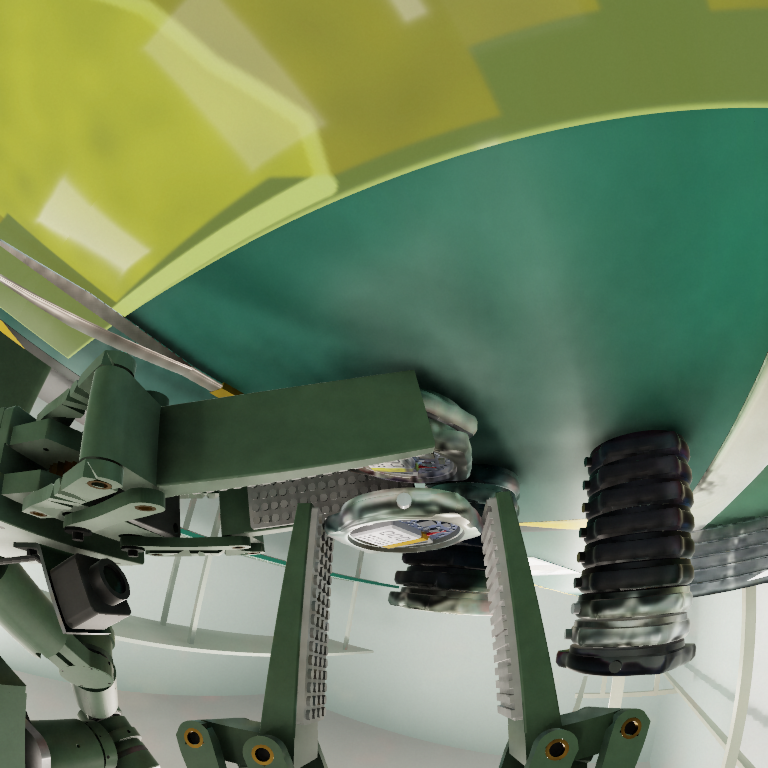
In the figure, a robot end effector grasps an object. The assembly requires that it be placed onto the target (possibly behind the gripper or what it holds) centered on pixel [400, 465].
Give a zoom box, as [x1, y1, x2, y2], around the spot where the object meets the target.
[280, 360, 550, 630]
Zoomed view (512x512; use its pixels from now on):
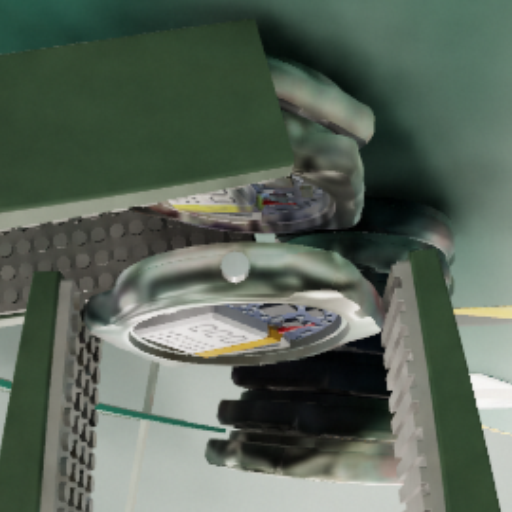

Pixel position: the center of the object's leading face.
(237, 287)

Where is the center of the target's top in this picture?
(228, 200)

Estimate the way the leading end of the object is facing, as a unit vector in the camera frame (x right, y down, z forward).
[-0.01, -0.78, 0.63]

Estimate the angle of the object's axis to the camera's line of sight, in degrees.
69.8 deg

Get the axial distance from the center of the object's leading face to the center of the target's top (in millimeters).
14.4 mm

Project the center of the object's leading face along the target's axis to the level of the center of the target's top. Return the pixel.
(247, 210)

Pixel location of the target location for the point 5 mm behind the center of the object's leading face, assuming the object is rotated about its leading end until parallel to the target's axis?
(233, 314)

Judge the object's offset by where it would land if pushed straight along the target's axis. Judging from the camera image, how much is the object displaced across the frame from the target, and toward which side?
3.6 mm toward the right

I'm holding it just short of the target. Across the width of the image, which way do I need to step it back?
To the left.

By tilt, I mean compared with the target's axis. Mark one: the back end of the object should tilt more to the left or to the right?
left

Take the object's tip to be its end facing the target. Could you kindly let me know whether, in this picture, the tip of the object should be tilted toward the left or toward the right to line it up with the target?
The tip should be tilted toward the right.

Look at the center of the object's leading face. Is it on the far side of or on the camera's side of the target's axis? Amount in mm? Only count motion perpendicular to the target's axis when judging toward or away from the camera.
Far side, 4.2 mm

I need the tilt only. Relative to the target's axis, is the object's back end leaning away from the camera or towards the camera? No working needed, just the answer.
Towards
